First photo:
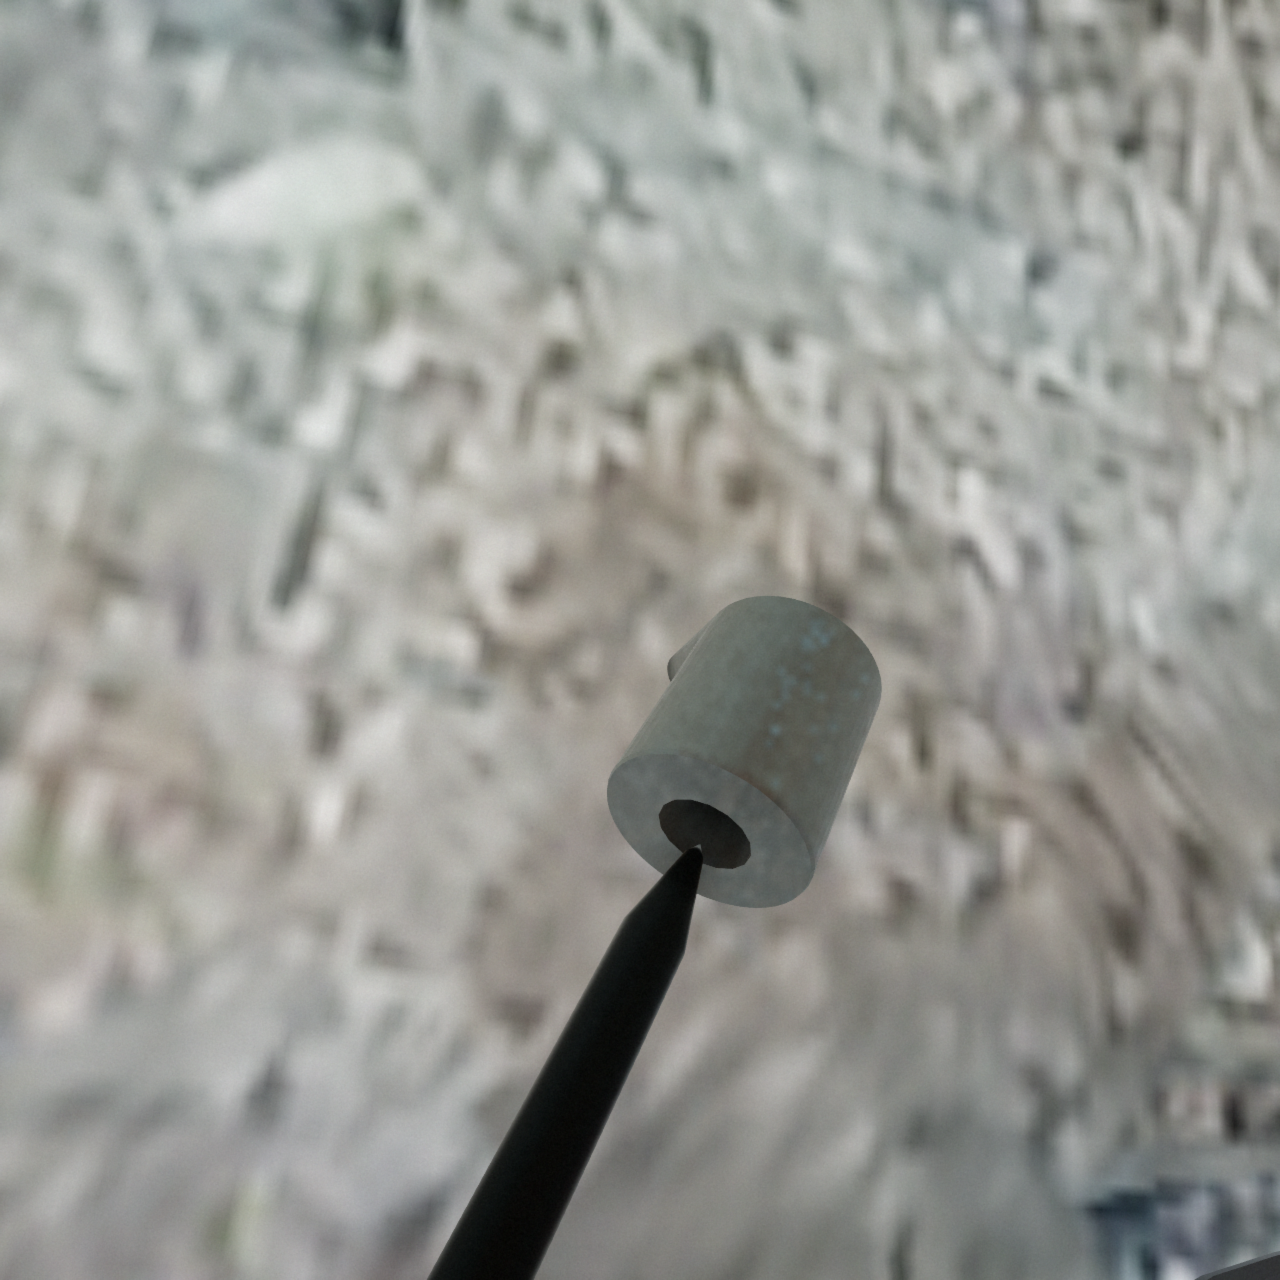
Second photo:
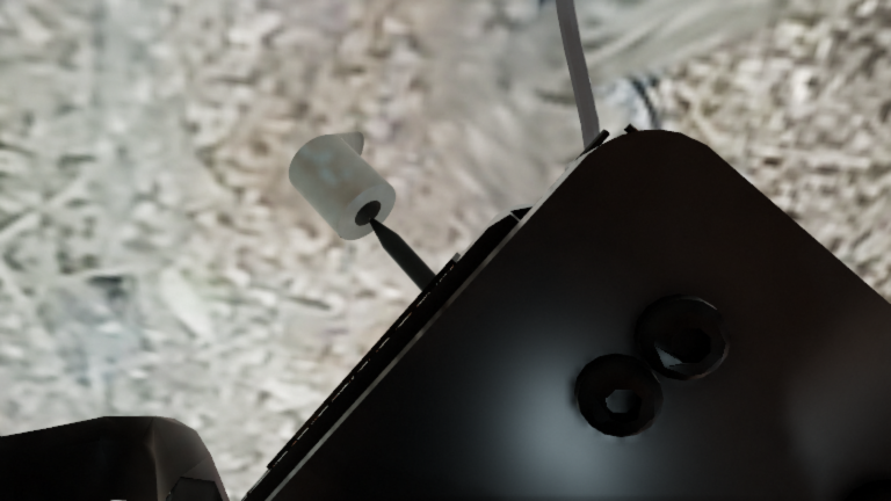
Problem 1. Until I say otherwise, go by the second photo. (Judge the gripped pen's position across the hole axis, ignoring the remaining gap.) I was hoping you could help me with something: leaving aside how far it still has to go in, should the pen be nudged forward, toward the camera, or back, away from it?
back
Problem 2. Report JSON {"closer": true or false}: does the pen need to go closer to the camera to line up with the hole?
{"closer": false}
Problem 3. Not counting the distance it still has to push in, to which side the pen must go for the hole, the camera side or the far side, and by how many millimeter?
To the far side, 1.3 mm.
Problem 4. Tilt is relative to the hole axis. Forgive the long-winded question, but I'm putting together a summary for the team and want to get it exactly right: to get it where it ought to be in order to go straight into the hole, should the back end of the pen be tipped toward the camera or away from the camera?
Away
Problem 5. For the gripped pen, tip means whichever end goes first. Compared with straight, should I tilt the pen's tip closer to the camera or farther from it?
Closer to the camera.
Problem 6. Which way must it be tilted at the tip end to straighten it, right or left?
left
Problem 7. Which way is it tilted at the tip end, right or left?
right
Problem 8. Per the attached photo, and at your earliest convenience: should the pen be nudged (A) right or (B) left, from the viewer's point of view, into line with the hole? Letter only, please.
A
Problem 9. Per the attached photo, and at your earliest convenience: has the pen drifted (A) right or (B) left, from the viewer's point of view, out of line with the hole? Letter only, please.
B
